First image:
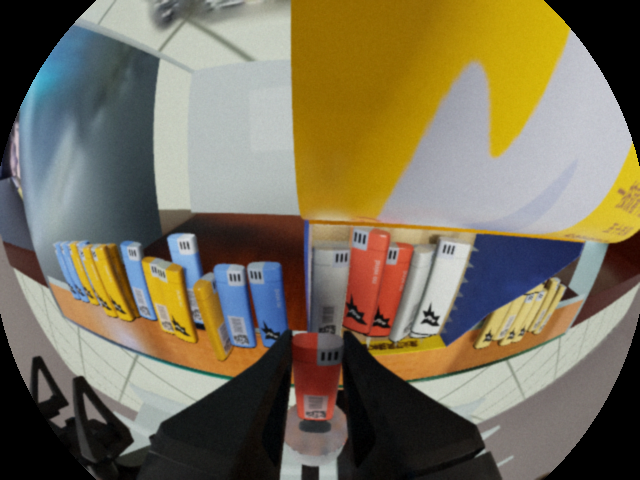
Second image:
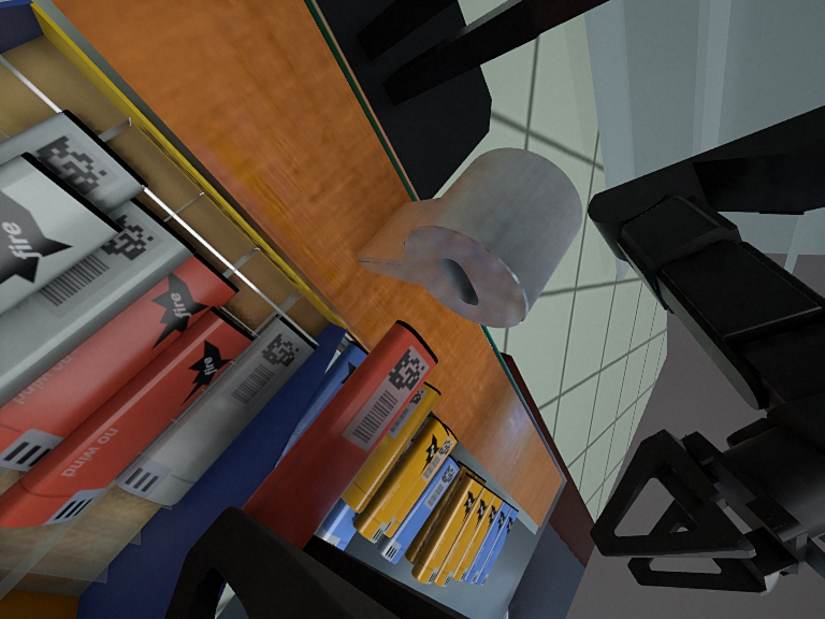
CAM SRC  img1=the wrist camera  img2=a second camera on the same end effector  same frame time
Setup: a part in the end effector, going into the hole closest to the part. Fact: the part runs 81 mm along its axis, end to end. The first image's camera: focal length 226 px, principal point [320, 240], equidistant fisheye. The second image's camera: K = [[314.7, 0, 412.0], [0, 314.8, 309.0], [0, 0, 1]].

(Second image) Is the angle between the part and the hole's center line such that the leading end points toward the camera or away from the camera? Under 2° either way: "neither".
neither
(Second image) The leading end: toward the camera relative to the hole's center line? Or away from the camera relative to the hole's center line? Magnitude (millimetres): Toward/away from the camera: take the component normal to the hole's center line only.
toward, 0.6 mm
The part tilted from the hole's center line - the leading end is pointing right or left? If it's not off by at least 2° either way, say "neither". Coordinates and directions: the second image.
neither
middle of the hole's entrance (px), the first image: [315, 426]
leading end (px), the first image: [315, 414]
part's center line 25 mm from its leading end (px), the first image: [315, 398]
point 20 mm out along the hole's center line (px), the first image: [315, 417]
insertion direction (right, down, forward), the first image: [-0.03, 0.93, 0.38]
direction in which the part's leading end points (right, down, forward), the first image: [-0.03, 0.94, 0.35]
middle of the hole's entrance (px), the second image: [459, 283]
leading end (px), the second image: [418, 341]
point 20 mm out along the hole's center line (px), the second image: [430, 321]
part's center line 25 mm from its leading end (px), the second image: [373, 399]
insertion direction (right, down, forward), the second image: [0.59, -0.74, 0.33]
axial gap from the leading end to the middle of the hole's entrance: 28.8 mm
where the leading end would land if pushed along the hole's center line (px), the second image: [461, 283]
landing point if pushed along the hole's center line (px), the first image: [314, 427]
